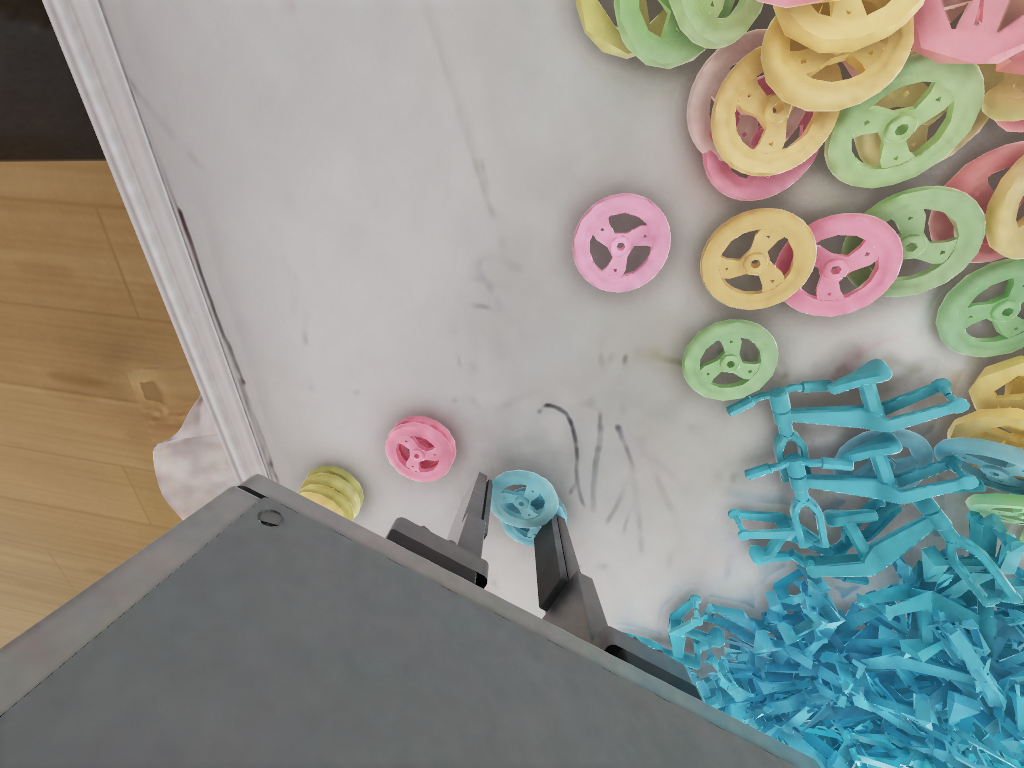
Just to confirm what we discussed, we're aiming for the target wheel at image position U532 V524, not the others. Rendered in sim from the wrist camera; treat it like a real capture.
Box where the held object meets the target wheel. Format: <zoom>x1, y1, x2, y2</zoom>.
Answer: <zoom>430, 430, 610, 610</zoom>
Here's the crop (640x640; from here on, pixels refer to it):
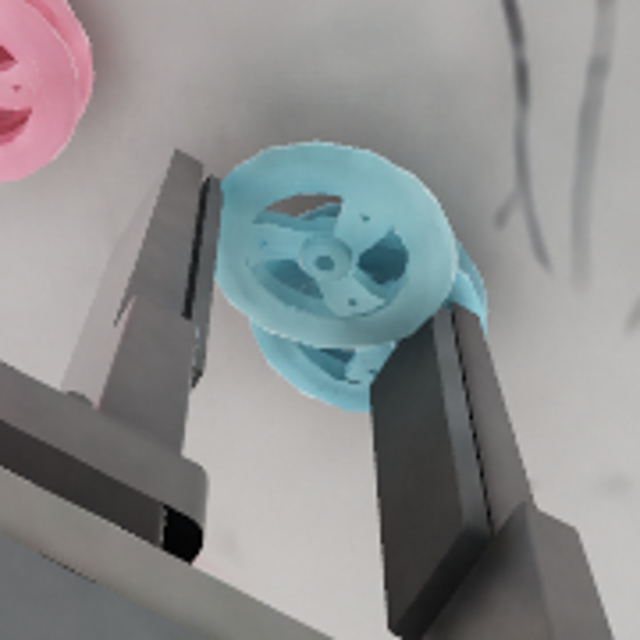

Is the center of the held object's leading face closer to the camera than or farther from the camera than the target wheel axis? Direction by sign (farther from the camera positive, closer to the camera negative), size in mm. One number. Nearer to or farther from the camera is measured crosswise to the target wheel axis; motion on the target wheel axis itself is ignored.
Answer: -16.8

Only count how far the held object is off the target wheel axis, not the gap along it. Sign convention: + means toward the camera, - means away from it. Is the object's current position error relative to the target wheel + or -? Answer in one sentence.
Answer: The error is +.

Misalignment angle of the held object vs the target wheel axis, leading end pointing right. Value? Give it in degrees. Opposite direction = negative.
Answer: -1

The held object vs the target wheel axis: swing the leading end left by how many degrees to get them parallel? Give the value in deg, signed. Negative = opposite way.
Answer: -1

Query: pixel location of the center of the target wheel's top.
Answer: (363, 335)

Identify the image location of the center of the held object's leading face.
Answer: (330, 234)

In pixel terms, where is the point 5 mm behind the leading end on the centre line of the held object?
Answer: (324, 263)

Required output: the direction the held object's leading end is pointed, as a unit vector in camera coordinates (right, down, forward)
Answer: [0.17, -0.47, 0.87]

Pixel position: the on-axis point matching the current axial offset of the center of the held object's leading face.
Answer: (361, 343)
